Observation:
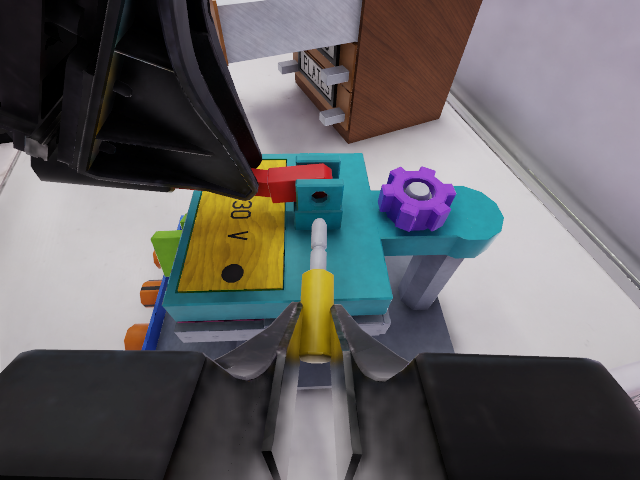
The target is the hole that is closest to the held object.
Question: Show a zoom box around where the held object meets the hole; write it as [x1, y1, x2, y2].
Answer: [270, 180, 390, 300]
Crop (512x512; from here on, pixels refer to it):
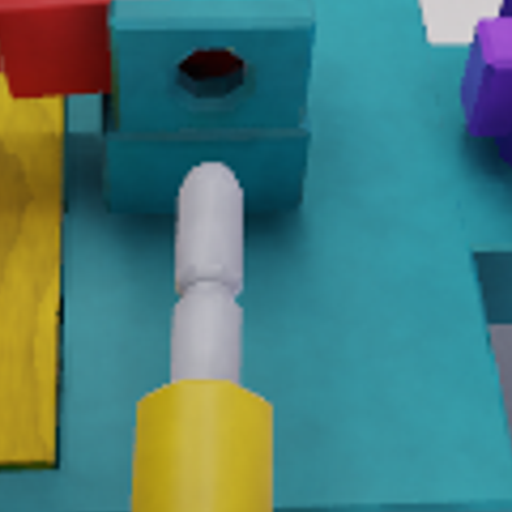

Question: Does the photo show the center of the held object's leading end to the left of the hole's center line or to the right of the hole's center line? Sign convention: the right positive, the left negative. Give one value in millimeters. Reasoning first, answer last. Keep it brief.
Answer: Leading end at [211, 173], hole at [211, 80]
Gap along the axis ≈ 21.0 mm
Pushed straight in, it lands at [206, 57]
Its miss has a component of 4.4 px to the left
Scale that way ≈ 7.19 px/mm
Offset = 4.4 / 7.19 = 0.6 mm
So: -0.6

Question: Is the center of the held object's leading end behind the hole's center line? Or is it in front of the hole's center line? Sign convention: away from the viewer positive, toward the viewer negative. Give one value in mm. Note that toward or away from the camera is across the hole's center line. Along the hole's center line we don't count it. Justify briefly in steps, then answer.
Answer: Leading end at [211, 173], hole at [211, 80]
Gap along the axis ≈ 21.0 mm
Pushed straight in, it lands at [206, 57]
Its miss has a component of 23.6 px toward the viewer
Scale that way ≈ 5.11 px/mm
Offset = 23.6 / 5.11 = 4.6 mm
So: -4.6

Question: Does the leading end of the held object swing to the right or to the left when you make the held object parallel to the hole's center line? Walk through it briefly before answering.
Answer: Leading end at [211, 173]
30 mm back along its center line: [205, 379]
If it were straight, that would be at [220, 373]
The difference has a component of 14.9 px to the left
At about 8.68 px/mm, that's 14.9 / 8.68 = 1.7 mm
Its back end leans asin(1.7 / 30) = 3° that way, so its leading end points to the right
So: Left

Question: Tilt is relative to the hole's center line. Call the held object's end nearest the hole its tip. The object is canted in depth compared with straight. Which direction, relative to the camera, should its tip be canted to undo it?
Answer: Away from the camera

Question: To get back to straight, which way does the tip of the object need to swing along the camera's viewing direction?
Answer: Away from the camera
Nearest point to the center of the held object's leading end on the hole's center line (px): [217, 196]
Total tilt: 4°
